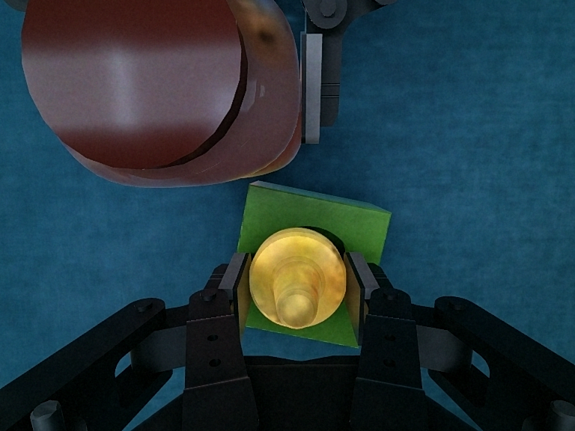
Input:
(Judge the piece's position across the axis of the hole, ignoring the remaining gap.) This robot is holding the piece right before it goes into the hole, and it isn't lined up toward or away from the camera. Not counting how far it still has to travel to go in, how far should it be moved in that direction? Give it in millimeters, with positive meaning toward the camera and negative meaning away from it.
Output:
-1.2 mm
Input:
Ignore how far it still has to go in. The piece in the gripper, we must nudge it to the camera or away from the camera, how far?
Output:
Away from the camera, 1.2 mm.
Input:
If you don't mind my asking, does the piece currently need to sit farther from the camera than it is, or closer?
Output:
farther
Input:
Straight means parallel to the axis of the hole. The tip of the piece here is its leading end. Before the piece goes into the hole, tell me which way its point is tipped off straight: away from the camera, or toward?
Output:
Away
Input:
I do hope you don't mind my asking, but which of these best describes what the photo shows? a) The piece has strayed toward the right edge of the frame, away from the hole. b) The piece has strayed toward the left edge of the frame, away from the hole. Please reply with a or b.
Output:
b
